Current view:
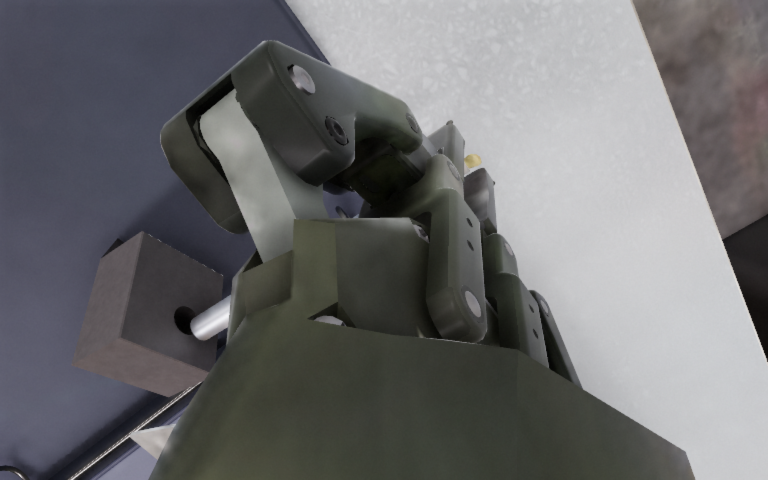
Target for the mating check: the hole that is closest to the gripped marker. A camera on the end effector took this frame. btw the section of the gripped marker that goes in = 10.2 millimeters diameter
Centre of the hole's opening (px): [186, 320]
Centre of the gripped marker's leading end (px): [199, 329]
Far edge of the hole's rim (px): [196, 315]
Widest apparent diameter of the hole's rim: 31 px
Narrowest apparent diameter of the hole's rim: 23 px
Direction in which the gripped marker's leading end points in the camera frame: [-0.82, 0.49, 0.29]
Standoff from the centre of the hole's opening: 2 mm
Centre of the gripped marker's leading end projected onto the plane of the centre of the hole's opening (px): [195, 331]

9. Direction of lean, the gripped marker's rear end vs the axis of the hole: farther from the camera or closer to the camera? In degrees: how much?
6° farther

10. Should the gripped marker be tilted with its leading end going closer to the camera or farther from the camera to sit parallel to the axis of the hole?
Farther

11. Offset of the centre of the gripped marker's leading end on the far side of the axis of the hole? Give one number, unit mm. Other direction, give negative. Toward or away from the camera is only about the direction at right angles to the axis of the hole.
+1

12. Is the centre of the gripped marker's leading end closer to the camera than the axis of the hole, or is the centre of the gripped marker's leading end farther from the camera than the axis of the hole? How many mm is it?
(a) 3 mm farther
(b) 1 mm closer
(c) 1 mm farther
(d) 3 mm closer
c

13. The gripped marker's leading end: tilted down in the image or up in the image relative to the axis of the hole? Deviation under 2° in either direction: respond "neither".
Down
